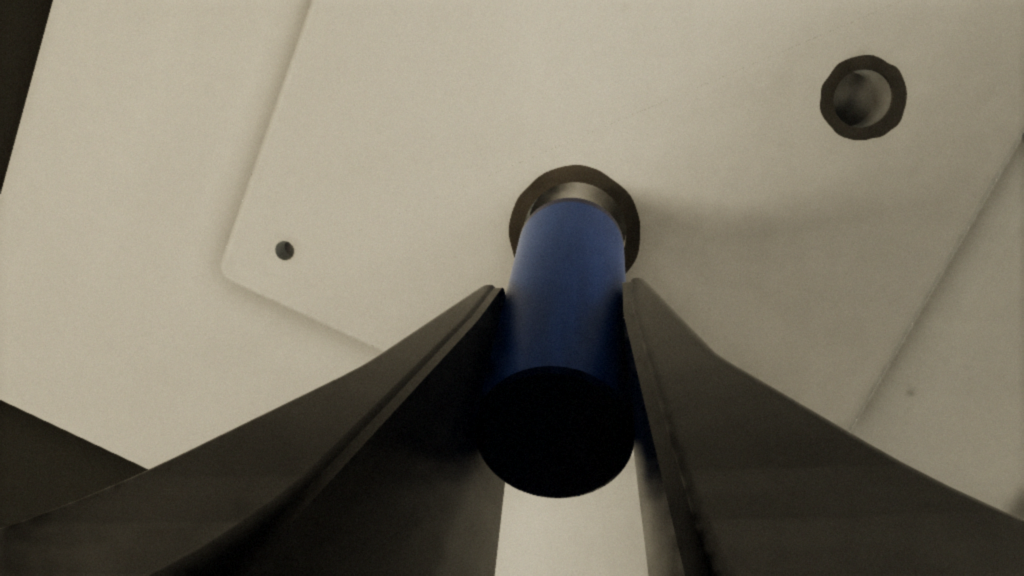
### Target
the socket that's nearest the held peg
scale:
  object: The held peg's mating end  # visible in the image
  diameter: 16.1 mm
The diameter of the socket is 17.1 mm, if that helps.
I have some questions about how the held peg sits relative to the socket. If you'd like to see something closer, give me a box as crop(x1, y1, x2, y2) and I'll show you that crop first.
crop(420, 160, 760, 500)
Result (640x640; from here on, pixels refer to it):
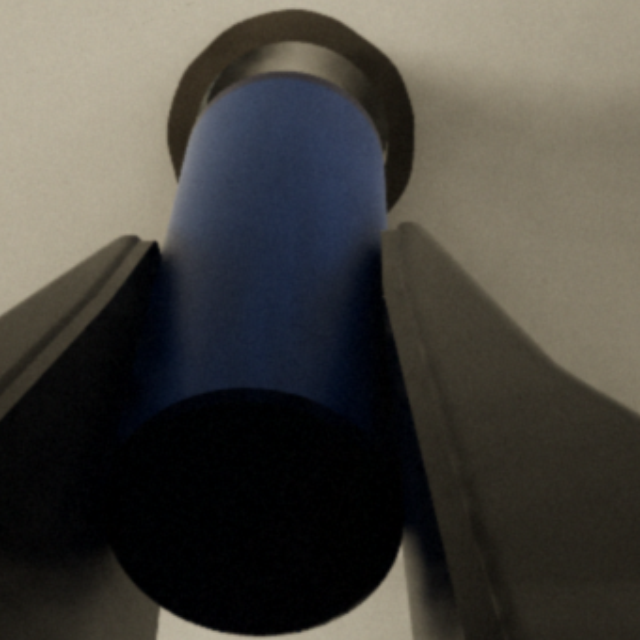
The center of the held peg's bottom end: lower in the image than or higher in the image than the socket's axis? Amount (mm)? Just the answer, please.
lower, 0.5 mm
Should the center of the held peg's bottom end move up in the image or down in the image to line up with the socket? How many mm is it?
up, 0.5 mm
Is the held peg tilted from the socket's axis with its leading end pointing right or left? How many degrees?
left, 1 degree
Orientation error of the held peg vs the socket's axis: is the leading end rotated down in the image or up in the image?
up
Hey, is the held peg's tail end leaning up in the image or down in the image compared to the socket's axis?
down
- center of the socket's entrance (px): x=290, y=139
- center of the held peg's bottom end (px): x=284, y=161
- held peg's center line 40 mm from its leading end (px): x=257, y=421
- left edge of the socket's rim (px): x=193, y=137
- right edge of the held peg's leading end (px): x=383, y=162
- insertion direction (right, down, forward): [0.13, -0.20, 0.97]
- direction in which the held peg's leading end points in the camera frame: [0.10, -0.43, 0.90]
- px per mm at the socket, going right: 11.3
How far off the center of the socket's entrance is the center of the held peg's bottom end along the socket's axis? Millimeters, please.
Can't tell exactly from nearly end-on: roughly 0 to 14 mm. A look from the side would settle it.
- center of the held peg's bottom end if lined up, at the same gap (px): x=284, y=156
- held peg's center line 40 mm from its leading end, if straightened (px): x=244, y=270
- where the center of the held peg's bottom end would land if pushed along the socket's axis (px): x=291, y=144
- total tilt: 14 degrees
